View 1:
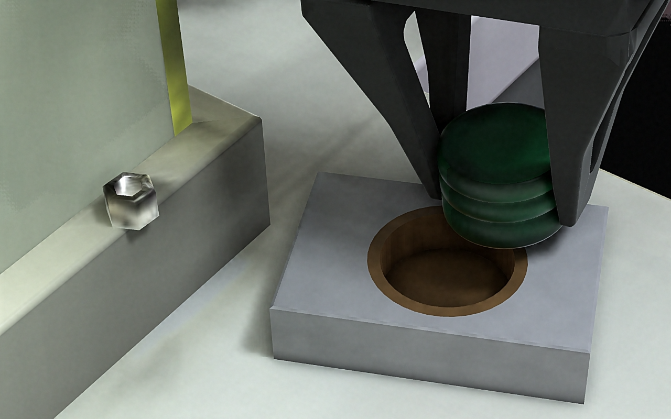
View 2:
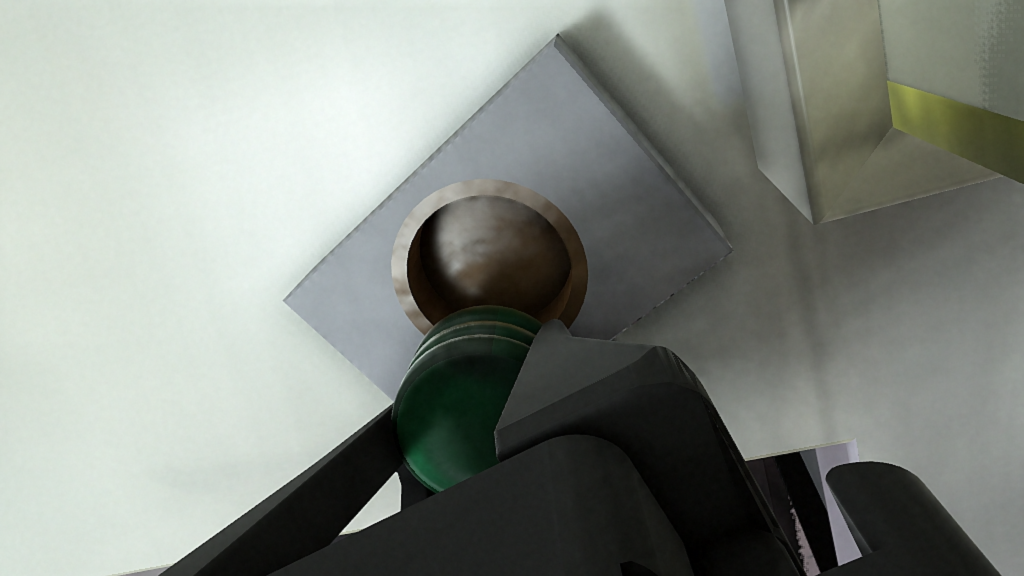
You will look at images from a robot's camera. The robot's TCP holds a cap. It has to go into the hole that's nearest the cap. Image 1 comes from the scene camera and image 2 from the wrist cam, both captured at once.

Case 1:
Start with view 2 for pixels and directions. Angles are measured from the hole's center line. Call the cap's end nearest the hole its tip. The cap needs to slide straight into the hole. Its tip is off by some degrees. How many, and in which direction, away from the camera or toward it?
4.9 degrees, away from the camera.
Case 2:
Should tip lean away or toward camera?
toward
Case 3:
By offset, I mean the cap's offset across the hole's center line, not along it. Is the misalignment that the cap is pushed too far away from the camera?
Yes
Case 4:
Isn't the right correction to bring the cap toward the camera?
Yes
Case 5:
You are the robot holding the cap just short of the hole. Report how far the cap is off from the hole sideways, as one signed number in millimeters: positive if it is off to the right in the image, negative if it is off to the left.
+6.1 mm
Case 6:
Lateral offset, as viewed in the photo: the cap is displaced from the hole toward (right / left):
Right
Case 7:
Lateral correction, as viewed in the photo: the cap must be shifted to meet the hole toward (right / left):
Left
